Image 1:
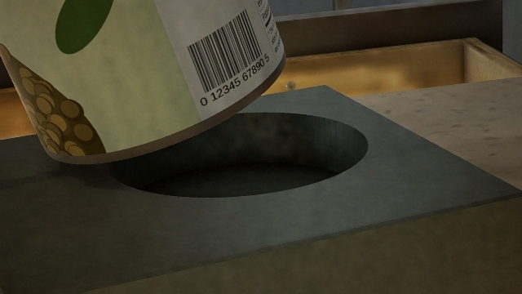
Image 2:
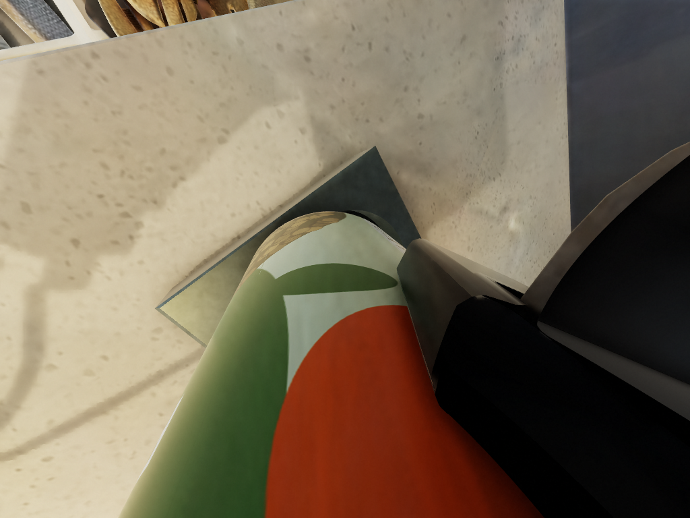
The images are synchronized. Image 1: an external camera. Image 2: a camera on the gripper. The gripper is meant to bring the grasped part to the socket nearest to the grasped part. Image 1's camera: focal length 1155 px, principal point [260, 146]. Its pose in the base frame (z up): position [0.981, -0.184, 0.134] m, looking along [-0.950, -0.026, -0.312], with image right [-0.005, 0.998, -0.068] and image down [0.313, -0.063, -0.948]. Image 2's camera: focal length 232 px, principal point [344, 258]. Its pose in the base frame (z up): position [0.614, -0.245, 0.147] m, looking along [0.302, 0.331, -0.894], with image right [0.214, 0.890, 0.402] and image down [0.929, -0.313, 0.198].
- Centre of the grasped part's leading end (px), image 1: [164, 98]
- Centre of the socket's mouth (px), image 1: [236, 150]
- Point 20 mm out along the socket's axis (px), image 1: [231, 83]
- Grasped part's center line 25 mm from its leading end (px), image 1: [132, 20]
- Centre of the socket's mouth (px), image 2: [353, 276]
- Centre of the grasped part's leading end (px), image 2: [329, 287]
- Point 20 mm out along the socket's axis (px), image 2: [370, 286]
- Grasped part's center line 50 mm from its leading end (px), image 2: [347, 369]
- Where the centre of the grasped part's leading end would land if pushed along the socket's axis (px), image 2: [319, 279]
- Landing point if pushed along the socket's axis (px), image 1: [169, 148]

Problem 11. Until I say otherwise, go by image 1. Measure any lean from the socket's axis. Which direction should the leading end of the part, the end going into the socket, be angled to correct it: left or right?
left

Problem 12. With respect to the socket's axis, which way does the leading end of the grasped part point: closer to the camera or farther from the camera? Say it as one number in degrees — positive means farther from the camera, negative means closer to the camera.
5

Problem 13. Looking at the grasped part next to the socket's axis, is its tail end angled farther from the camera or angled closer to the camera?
Closer

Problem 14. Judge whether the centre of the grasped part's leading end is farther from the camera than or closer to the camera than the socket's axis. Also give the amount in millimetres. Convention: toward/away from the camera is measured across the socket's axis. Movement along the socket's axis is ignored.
Farther, 7 mm

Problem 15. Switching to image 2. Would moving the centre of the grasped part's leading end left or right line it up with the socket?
Right

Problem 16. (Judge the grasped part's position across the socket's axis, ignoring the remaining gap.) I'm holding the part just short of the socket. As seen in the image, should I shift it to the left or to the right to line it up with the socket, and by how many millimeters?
To the right, 21 mm

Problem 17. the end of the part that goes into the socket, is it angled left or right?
right

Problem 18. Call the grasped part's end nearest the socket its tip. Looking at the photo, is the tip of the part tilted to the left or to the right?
To the right.
